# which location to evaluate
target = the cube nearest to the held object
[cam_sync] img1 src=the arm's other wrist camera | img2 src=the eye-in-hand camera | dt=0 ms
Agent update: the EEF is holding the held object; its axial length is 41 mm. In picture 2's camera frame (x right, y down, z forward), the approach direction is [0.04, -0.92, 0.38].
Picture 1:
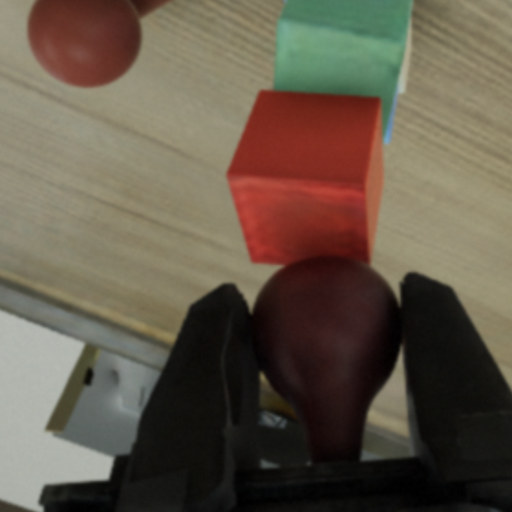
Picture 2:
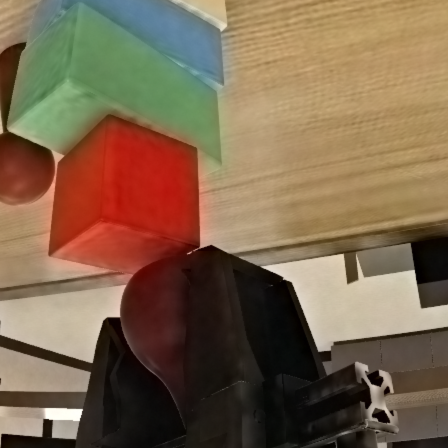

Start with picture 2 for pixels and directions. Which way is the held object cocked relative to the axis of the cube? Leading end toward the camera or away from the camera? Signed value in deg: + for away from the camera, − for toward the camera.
+10
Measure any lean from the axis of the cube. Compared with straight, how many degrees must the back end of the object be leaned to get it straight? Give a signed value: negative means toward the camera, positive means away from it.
+10°
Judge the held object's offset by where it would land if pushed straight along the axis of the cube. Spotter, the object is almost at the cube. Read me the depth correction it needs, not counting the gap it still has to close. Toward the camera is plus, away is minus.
+3.8 mm
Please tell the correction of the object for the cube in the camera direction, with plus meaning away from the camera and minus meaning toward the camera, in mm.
-3.8 mm
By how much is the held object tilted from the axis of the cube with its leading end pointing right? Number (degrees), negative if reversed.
-9
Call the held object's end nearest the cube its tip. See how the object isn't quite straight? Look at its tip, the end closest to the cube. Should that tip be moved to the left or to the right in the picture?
Right
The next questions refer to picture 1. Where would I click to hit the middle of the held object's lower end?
[324, 293]
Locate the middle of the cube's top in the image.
[301, 227]
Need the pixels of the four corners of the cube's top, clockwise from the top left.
[224, 174], [365, 184], [370, 276], [246, 264]
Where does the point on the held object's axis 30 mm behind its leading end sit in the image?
[333, 422]
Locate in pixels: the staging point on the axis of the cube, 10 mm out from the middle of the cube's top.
[291, 263]
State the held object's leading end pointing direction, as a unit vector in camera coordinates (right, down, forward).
[-0.05, -0.69, 0.72]
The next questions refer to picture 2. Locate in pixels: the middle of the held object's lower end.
[180, 282]
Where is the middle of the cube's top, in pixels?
[122, 253]
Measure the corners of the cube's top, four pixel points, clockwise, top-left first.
[46, 257], [98, 218], [204, 249], [140, 279]
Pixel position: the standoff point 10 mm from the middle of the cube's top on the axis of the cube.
[120, 290]
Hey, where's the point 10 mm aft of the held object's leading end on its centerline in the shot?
[186, 316]
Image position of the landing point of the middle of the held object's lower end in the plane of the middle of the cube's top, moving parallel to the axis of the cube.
[180, 260]
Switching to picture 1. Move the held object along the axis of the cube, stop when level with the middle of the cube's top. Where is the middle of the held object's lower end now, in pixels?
[328, 271]
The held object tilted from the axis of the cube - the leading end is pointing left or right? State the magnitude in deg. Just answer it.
left, 13°
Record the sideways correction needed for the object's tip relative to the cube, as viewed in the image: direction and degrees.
Right, 13°
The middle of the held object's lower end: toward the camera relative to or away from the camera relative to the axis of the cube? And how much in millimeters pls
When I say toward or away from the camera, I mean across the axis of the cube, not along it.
away, 13.2 mm
